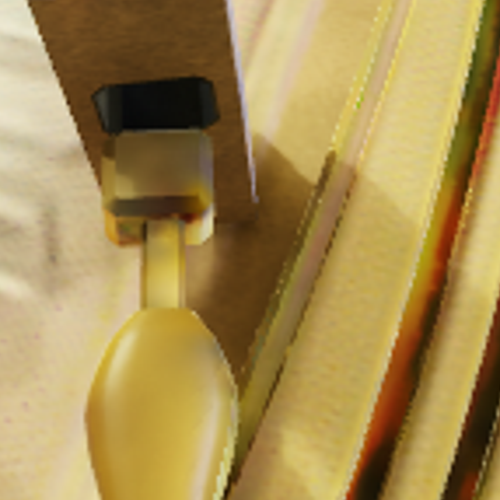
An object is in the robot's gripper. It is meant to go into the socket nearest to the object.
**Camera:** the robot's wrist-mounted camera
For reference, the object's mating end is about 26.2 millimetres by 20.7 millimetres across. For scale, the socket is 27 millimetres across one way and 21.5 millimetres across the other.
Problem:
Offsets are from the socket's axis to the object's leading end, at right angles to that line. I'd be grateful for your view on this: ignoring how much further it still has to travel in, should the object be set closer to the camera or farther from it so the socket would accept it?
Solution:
closer
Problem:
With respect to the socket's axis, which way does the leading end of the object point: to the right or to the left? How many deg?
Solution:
0°
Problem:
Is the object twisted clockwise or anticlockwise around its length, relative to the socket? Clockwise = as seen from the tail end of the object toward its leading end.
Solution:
Clockwise
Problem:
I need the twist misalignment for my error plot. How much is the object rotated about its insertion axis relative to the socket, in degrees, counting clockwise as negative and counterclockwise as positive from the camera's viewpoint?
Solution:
-7°
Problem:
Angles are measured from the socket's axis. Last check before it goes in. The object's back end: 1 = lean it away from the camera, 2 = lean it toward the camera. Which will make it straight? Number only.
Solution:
1
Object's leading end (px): (157, 146)
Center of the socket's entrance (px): (156, 107)
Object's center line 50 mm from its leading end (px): (164, 333)
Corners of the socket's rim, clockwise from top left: (92, 89), (207, 76), (216, 126), (109, 137)
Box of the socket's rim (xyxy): [92, 76, 216, 137]
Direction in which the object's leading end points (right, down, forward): [0.02, -0.90, 0.45]
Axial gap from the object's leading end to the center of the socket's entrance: 5 mm
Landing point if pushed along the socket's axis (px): (156, 127)
